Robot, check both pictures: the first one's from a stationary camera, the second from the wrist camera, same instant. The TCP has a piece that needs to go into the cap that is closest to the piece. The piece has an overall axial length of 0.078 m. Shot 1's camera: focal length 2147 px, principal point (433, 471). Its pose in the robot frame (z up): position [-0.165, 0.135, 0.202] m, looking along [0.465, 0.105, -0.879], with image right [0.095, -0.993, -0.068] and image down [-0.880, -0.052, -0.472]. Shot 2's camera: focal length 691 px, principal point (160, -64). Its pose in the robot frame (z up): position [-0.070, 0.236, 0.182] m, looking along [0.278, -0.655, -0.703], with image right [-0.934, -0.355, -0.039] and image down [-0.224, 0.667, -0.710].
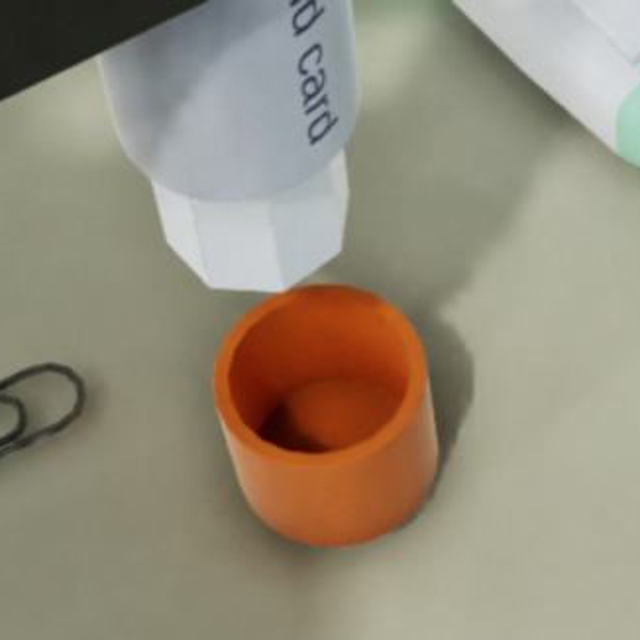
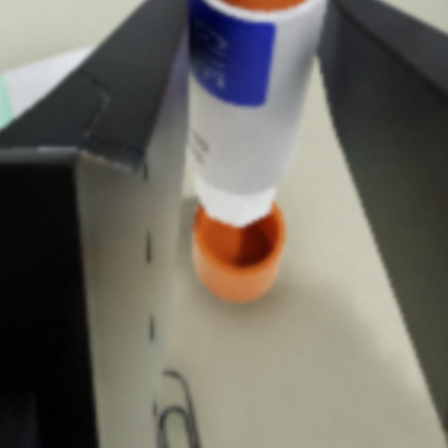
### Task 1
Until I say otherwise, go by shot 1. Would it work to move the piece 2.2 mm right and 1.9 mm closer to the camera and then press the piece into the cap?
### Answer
Yes. It's already straight, so go ahead.
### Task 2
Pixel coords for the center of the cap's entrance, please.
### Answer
(318, 373)
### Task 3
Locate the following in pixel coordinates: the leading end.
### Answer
(258, 216)
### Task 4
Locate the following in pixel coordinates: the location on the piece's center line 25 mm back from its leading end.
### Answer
(224, 36)
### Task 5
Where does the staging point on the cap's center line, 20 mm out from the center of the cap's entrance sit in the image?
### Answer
(293, 261)
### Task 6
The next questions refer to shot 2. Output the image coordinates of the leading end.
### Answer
(235, 186)
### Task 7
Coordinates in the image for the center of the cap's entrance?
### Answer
(239, 227)
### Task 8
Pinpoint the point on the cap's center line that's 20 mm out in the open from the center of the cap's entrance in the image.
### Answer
(243, 188)
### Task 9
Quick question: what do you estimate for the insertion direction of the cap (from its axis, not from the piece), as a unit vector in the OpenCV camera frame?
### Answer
[0.04, 0.71, 0.70]
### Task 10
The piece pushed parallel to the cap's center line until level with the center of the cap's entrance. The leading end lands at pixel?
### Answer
(231, 236)
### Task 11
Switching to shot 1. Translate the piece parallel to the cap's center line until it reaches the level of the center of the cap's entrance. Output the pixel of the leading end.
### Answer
(293, 362)
